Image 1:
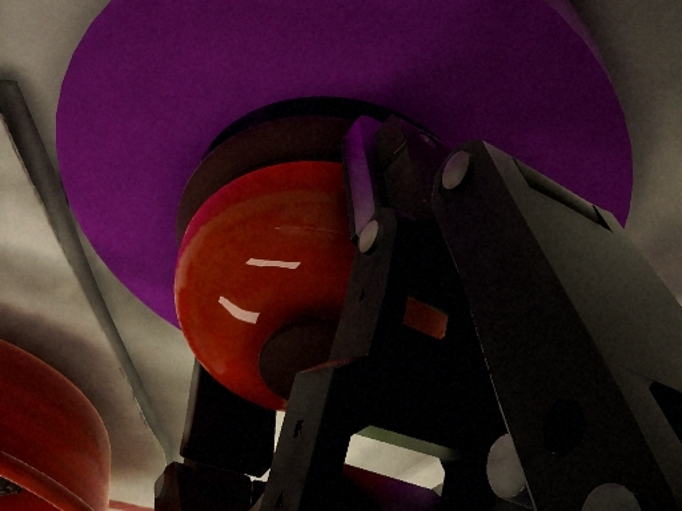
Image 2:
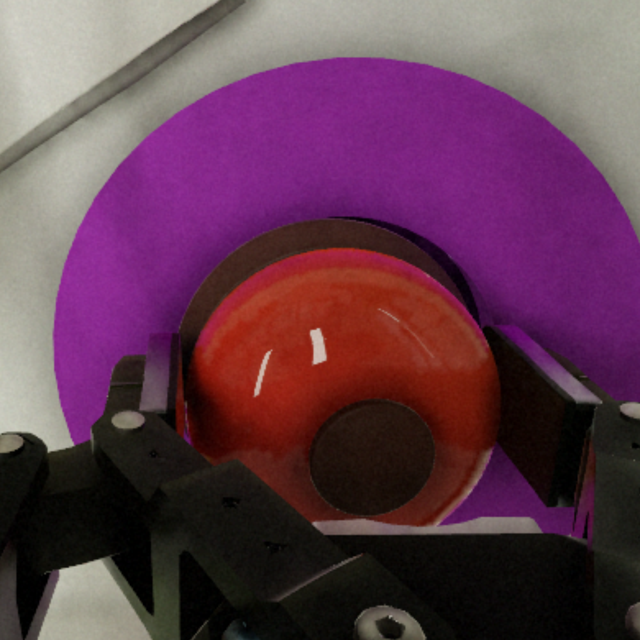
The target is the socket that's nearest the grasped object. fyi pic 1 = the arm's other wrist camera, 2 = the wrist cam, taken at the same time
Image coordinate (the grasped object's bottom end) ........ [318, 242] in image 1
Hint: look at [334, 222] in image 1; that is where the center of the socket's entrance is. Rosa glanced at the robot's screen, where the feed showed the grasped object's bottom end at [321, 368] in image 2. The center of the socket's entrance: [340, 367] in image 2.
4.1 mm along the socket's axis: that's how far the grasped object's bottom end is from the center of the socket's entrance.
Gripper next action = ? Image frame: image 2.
Tilt the grasped object's tail end 8 deg to the left and 2 deg nearer to the camera, pivoting on its leading end. Move the grasped object 4.5 mm to the right and 2.1 mm further from the camera. Then slide it straight in.
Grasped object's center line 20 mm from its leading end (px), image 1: [314, 292]
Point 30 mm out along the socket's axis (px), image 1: [317, 310]
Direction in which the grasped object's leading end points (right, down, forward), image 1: [0.02, -0.60, 0.80]
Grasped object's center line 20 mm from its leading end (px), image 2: [340, 402]
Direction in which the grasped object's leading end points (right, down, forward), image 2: [-0.04, -0.26, 0.97]
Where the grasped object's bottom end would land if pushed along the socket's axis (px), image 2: [320, 362]
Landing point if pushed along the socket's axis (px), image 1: [320, 231]
